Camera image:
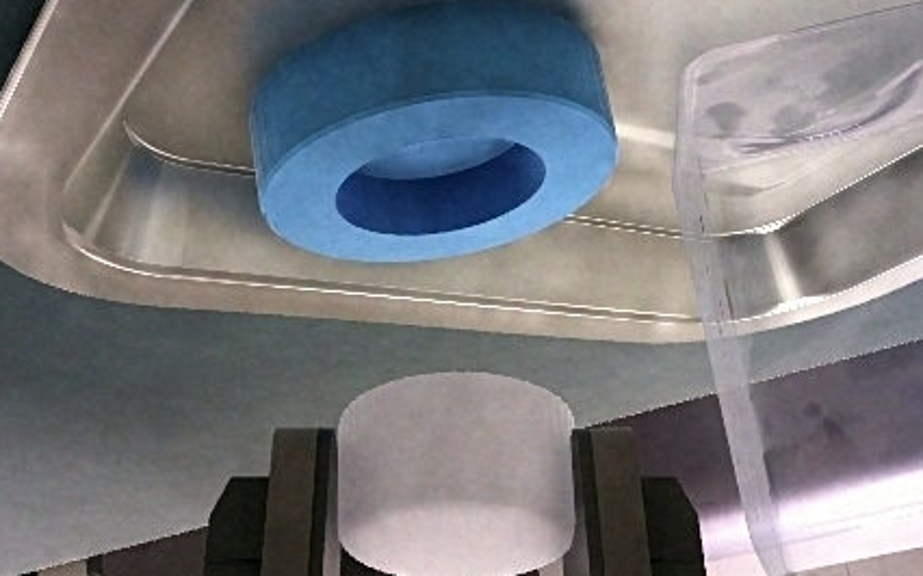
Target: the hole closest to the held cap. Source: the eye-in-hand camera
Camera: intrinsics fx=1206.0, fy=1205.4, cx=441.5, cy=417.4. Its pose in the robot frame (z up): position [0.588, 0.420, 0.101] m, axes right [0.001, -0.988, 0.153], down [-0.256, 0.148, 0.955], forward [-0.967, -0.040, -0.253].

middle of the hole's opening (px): (440, 190)
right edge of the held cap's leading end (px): (574, 420)
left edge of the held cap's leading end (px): (340, 431)
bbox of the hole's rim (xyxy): [334, 136, 545, 235]
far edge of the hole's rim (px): (447, 232)
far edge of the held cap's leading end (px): (462, 473)
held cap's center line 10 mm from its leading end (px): (457, 500)
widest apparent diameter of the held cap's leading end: 235 px
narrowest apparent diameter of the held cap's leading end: 102 px
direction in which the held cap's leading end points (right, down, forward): [-0.01, -0.90, 0.44]
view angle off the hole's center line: 65°
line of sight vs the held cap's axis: 64°
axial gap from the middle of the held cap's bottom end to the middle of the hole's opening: 37.7 mm
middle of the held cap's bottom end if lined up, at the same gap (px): (483, 443)
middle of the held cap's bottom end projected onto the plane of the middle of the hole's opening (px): (412, 155)
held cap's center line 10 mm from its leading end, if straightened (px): (469, 503)
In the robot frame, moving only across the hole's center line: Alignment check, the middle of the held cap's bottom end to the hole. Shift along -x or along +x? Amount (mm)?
11.9 mm -x
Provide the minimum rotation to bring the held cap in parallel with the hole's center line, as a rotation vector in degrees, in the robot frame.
[8, -11, 0]
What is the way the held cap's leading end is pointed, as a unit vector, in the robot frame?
[-0.20, -0.14, -0.97]
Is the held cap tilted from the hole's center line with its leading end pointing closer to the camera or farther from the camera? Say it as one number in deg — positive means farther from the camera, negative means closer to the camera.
12
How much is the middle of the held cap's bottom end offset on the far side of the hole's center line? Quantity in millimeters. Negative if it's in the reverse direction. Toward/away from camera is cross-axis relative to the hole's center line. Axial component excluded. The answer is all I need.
-12.1
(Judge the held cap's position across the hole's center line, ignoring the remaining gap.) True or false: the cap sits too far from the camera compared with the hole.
False
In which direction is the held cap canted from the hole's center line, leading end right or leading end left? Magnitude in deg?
8° right
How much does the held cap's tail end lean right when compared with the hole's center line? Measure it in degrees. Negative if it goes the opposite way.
-8
